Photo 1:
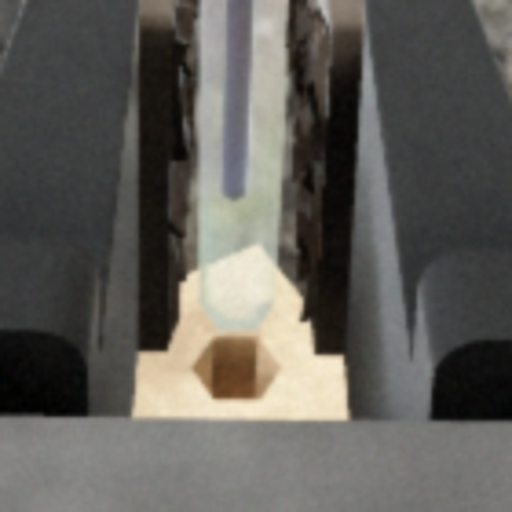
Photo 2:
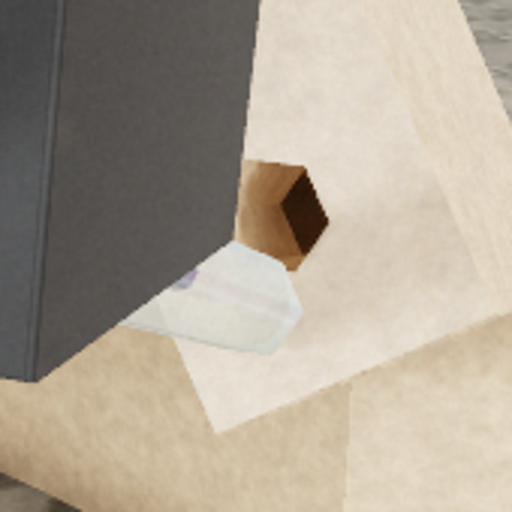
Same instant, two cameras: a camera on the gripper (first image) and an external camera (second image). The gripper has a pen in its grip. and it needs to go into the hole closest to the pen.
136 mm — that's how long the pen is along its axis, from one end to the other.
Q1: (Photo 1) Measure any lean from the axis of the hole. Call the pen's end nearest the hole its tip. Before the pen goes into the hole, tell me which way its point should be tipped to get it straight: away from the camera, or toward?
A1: Toward
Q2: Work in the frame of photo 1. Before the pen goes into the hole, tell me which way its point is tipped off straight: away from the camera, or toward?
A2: Away
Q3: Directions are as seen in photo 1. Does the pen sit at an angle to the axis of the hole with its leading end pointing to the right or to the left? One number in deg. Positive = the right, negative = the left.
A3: 1
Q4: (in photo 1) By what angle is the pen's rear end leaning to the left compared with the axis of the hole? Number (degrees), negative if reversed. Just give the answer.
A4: 1
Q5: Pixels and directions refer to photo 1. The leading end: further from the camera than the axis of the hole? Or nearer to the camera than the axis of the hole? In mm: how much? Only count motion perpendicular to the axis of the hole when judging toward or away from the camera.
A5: 6.8 mm further
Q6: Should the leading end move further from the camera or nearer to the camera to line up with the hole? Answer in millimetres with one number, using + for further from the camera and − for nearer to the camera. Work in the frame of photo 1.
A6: -6.8
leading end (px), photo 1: [237, 302]
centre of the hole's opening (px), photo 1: [236, 368]
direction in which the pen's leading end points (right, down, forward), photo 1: [-0.04, 0.73, 0.68]
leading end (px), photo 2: [252, 305]
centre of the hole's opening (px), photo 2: [270, 215]
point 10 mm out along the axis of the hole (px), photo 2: [229, 219]
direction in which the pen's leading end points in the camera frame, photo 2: [0.08, 0.04, 1.00]
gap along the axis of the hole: 2.2 mm
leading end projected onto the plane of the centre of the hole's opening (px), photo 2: [261, 303]
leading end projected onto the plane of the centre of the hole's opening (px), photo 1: [236, 317]
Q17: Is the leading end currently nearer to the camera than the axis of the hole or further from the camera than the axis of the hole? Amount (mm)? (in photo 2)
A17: 1.9 mm further
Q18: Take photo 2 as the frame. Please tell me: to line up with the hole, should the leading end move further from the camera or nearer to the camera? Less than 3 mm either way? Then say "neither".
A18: neither
